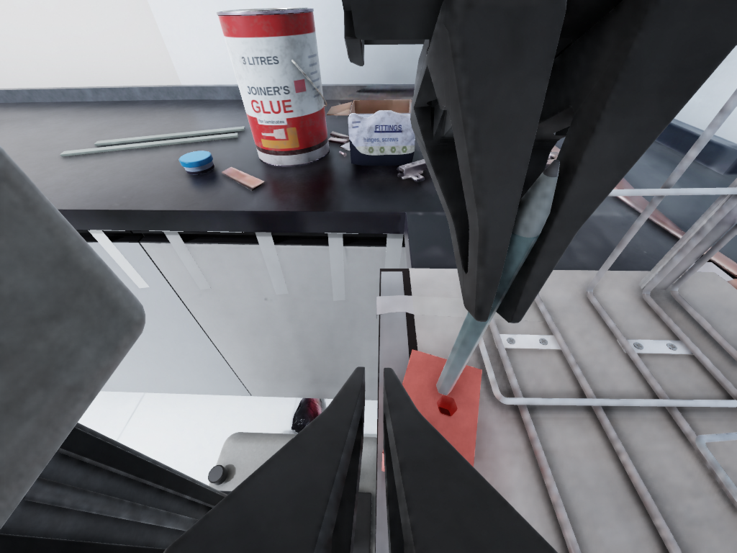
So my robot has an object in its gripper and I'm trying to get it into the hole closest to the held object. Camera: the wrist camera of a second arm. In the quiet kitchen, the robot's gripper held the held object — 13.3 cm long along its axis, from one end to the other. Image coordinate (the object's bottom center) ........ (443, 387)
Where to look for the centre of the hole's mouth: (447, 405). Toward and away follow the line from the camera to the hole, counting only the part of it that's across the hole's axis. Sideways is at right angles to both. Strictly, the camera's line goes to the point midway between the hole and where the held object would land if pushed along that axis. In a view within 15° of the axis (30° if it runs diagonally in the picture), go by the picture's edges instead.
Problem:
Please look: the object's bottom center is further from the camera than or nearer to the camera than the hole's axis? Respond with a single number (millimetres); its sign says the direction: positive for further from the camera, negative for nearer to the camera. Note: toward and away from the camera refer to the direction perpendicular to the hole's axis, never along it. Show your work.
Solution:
Bottom at (443, 387), hole at (447, 405)
Gap along the axis ≈ 9.3 mm
Pushed straight in, it lands at (441, 394)
Its miss has a component of 6.8 px further from the camera
Scale that way ≈ 1.62 px/mm
Offset = 6.8 / 1.62 = 4.2 mm
So: 4.2
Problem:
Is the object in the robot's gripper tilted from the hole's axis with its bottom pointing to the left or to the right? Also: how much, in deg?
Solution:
3 degrees left
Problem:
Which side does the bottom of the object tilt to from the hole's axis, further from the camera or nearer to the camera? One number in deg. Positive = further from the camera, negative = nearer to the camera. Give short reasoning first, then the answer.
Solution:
If it were straight, the object would be seen about 27° from end-on
It's seen about 24° from end-on
Its top leans 27 - 24 = 3° nearer to the camera, so its bottom points further from the camera
So: 3
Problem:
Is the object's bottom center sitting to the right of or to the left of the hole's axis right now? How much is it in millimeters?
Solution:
5.0 mm left
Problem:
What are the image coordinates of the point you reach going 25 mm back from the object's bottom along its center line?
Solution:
(452, 369)
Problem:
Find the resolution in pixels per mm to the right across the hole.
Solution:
1.9
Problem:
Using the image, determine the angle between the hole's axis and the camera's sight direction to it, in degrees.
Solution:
25
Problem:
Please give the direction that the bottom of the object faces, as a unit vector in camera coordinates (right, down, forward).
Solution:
[0.01, 0.66, 0.75]
